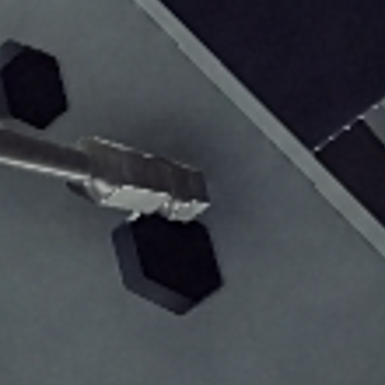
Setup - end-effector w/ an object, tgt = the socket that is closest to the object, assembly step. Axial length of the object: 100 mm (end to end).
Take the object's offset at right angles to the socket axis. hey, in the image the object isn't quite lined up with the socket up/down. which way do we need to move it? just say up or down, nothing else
down
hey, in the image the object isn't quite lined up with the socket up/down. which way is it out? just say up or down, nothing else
up
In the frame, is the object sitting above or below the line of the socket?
Above
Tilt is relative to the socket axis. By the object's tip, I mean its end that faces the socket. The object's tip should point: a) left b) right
a
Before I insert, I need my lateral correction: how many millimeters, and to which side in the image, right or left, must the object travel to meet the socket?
3.4 mm, left
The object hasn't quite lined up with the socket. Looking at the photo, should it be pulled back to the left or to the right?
It should be pulled back to the left.
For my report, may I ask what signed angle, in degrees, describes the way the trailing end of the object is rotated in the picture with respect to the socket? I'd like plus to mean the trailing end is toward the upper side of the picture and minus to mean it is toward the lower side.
+9°
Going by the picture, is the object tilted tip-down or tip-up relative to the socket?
tip-down
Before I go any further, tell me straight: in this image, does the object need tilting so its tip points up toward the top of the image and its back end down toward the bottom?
Yes
